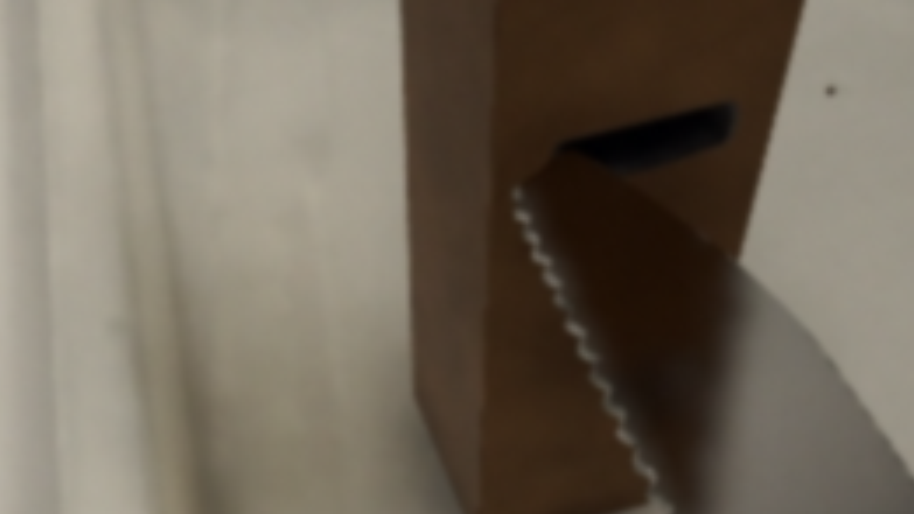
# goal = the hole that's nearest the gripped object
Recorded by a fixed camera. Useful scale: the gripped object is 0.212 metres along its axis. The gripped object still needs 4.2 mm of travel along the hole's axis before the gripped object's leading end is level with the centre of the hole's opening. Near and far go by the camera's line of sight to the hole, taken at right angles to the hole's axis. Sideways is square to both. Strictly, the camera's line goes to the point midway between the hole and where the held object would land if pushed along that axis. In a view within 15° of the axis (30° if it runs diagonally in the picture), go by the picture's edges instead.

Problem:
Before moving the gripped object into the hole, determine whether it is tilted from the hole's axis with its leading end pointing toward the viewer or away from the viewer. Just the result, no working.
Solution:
Away
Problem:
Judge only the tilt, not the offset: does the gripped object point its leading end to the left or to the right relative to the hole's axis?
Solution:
Right
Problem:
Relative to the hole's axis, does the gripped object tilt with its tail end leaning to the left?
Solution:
Yes
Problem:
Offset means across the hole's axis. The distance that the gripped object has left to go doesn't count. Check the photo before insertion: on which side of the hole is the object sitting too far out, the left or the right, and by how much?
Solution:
The left, 7 mm
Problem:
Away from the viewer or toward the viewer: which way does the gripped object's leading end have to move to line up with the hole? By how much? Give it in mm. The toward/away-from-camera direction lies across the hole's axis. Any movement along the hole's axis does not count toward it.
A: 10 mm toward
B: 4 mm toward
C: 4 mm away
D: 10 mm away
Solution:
D
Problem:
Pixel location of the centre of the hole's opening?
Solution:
(644, 146)
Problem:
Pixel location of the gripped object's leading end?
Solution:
(560, 156)
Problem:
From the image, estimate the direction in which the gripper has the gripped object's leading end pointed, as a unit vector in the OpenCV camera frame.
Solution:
[-0.17, -0.70, 0.69]
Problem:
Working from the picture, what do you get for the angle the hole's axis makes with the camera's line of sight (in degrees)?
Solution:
48°
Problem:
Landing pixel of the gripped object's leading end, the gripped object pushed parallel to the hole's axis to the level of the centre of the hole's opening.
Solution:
(543, 129)
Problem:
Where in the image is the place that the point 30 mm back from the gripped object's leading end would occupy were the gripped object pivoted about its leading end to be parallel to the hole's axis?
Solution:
(718, 401)
